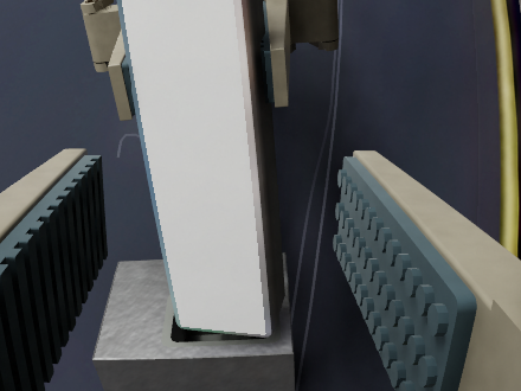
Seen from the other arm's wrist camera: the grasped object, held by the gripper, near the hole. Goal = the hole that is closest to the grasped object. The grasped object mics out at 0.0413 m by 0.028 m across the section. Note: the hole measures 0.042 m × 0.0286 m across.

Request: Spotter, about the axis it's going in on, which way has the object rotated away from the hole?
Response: Clockwise

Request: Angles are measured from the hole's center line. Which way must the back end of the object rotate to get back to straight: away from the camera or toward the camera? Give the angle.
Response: Toward the camera, 5°

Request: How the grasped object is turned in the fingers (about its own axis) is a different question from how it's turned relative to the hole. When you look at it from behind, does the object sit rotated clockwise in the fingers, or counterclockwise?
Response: clockwise

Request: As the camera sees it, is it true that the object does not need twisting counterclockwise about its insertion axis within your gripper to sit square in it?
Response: No

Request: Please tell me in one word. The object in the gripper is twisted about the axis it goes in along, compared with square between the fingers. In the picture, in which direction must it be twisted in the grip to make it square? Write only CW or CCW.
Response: CCW

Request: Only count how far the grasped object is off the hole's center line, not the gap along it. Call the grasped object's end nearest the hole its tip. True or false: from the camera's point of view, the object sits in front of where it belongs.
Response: True

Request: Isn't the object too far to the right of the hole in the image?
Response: Yes

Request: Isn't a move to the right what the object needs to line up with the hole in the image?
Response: No
